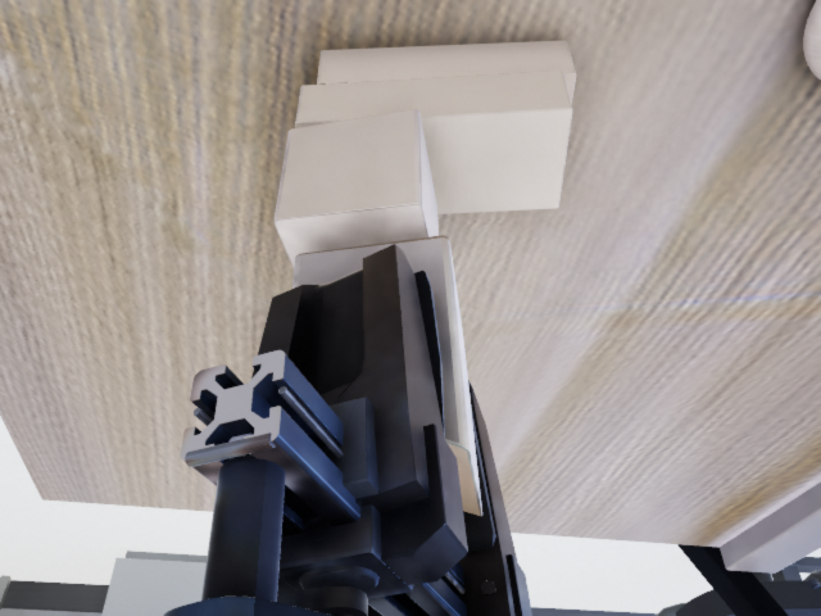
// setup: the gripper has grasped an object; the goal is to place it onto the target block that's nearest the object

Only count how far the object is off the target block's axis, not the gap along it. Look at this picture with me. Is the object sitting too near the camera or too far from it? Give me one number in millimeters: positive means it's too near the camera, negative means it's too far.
-3 mm
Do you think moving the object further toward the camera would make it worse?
No
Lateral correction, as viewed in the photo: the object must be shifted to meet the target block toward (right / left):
Left
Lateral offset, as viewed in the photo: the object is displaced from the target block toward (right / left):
Right
